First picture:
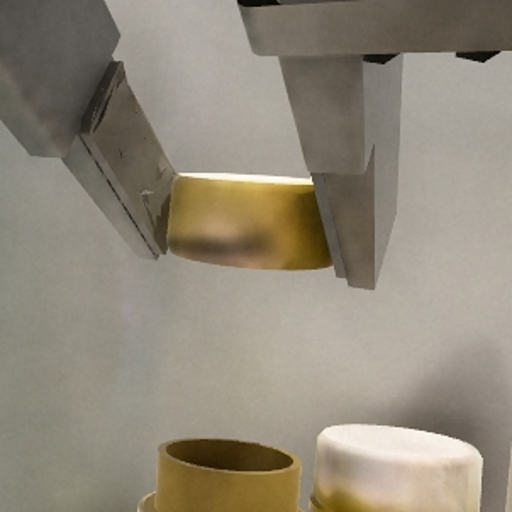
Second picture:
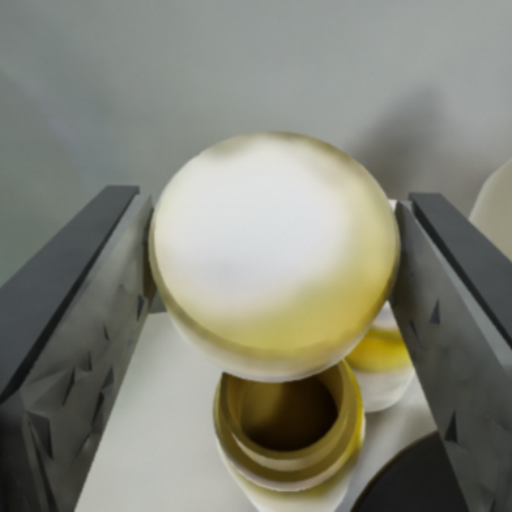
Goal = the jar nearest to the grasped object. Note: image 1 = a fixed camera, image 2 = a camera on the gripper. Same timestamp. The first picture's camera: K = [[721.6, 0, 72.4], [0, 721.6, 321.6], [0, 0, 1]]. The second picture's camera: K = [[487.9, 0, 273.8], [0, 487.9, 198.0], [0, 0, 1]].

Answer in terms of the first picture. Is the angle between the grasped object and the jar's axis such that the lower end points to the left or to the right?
left
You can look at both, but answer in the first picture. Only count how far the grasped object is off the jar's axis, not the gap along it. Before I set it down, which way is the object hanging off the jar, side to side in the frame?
Right
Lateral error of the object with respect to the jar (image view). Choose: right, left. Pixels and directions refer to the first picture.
Right
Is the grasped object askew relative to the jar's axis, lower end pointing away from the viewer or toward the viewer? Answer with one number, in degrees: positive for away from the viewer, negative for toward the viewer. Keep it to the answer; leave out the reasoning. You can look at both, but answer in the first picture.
10
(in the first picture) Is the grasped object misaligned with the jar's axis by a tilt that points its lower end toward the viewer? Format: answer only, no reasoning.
no
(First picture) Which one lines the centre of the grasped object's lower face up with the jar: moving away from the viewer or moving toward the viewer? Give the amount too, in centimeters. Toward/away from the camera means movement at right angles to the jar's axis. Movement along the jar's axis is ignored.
0.51 cm toward
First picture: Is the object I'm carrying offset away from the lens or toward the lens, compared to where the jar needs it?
It's offset away from the lens.
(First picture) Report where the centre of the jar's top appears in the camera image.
(228, 454)
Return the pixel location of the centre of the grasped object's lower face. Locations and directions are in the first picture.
(250, 255)
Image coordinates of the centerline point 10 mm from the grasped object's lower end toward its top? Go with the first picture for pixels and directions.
(255, 202)
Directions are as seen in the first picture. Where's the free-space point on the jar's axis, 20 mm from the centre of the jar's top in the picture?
(234, 347)
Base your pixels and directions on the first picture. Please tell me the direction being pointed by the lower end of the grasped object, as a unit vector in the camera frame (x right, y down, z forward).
[-0.04, 0.97, 0.25]
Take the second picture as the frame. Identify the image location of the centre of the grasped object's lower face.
(272, 270)
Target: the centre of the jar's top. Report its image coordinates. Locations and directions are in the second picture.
(284, 387)
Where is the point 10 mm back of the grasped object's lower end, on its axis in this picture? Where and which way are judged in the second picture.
(274, 241)
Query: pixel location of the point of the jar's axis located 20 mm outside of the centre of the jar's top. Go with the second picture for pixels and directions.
(279, 349)
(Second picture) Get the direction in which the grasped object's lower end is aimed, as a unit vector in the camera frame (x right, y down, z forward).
[-0.03, 0.49, 0.87]
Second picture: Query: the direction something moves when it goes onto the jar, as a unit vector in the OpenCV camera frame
[0.06, 0.62, 0.78]
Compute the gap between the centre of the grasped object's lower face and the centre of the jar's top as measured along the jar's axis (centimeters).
3.72
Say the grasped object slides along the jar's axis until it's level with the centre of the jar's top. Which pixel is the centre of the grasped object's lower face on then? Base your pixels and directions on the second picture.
(284, 360)
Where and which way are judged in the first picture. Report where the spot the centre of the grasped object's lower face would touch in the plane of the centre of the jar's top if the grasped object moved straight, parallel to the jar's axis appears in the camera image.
(237, 448)
